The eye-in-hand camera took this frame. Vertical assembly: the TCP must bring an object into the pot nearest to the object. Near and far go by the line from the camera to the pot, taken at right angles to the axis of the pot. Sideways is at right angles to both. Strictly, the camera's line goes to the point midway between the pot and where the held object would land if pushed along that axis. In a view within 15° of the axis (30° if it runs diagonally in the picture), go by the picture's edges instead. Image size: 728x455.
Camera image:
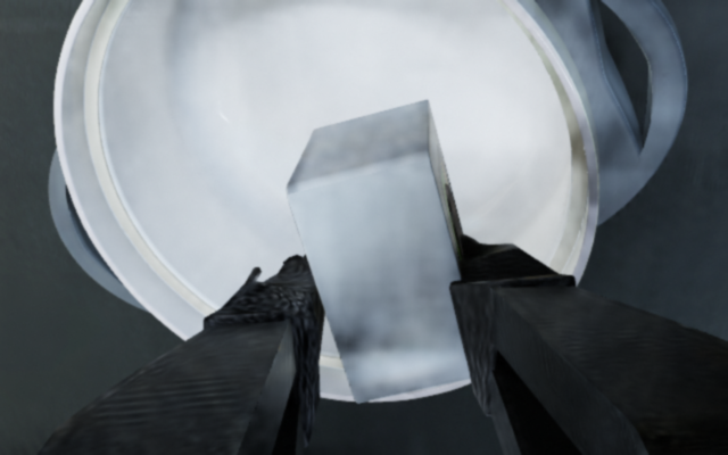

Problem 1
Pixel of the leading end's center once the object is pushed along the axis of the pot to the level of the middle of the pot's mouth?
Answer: (406, 185)
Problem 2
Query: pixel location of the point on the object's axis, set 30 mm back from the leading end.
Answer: (392, 270)
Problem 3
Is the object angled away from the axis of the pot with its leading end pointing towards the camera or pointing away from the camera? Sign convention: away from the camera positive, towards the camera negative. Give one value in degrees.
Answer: 14
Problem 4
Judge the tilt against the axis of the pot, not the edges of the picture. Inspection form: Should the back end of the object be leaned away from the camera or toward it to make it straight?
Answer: The back end should be leaned 14° away from the camera.
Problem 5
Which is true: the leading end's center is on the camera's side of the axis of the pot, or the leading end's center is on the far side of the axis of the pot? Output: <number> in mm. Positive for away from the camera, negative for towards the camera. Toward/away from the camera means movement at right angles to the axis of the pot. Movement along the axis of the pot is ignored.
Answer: -12.4
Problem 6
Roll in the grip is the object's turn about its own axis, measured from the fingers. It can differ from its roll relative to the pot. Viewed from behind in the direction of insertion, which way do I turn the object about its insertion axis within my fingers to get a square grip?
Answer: Clockwise
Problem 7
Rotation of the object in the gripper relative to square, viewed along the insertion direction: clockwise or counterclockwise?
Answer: Counterclockwise
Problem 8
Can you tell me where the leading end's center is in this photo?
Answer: (398, 206)
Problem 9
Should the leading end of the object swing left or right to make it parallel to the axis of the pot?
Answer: Right
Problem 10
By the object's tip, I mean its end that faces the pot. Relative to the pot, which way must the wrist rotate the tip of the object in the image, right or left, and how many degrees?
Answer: Right, 4 degrees
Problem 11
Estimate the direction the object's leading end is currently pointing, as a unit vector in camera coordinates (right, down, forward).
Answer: [0.07, -0.37, 0.93]
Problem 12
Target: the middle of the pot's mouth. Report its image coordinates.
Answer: (309, 192)
